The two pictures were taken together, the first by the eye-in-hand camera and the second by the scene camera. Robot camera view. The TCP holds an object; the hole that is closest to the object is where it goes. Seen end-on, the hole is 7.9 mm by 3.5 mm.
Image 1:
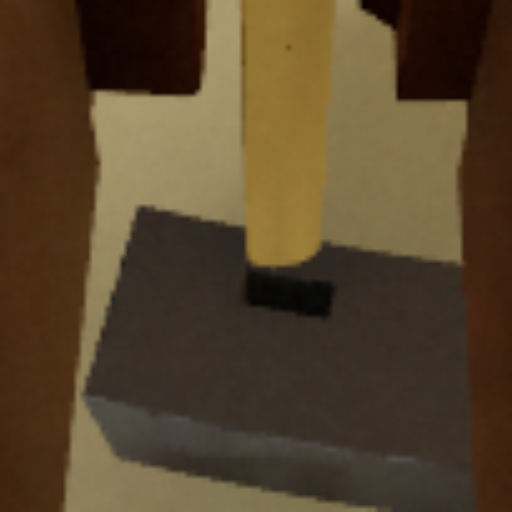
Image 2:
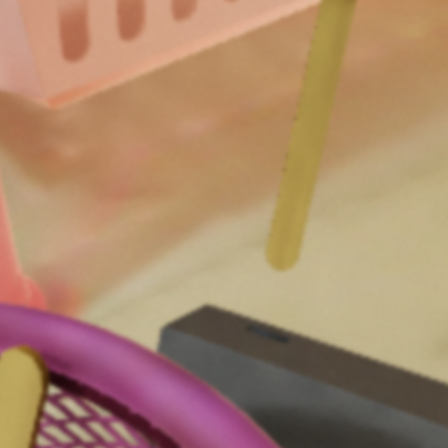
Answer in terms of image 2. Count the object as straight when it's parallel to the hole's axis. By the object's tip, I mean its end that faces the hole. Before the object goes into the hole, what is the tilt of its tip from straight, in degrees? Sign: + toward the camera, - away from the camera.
+8°
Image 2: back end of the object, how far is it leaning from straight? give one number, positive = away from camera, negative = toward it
+8°
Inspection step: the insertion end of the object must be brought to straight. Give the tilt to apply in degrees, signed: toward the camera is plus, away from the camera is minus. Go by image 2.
-8°
